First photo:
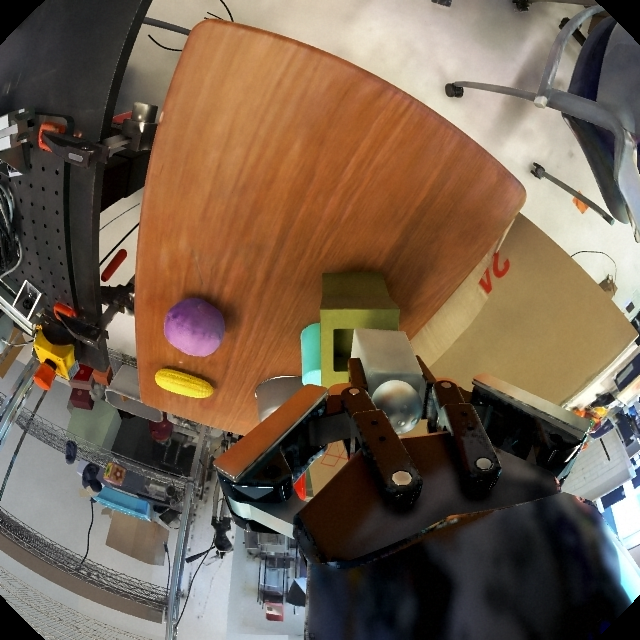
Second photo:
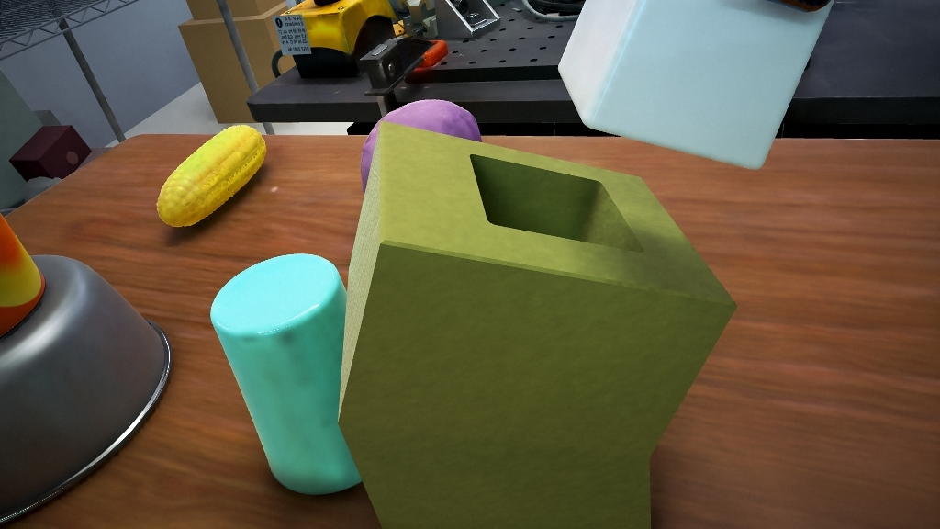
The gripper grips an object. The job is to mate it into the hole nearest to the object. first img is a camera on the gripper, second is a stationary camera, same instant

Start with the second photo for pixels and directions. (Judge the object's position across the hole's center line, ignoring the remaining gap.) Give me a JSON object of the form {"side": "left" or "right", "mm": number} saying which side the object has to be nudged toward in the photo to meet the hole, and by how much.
{"side": "left", "mm": 13}
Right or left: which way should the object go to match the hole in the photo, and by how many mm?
Left, 13 mm
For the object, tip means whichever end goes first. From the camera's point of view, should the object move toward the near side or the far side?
Toward the far side.
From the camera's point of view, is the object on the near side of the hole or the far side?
The near side.
